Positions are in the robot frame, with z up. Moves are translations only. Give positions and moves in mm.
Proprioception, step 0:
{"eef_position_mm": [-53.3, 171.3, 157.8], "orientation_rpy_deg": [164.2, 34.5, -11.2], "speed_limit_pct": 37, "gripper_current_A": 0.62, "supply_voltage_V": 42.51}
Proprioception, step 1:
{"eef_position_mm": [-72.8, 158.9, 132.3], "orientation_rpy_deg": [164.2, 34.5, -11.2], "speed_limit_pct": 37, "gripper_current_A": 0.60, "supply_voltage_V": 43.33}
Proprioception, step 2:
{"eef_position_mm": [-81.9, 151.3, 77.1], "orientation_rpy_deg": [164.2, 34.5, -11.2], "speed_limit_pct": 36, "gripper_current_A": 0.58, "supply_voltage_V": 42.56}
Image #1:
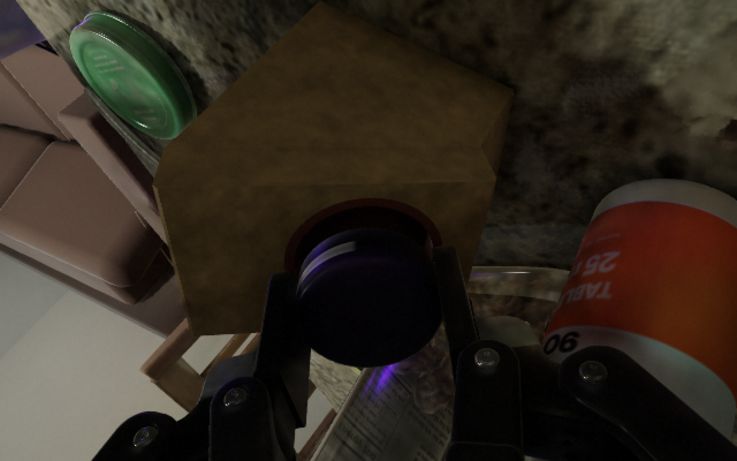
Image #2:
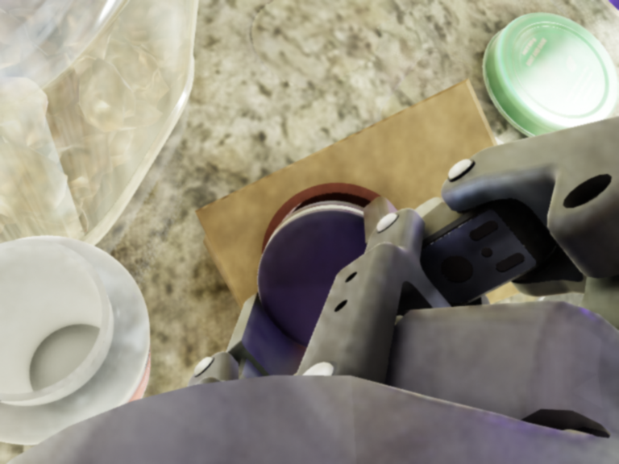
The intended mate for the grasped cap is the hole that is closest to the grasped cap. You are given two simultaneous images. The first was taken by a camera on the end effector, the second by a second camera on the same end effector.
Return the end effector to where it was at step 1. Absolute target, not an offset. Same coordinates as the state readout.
[-72.8, 158.9, 132.3]
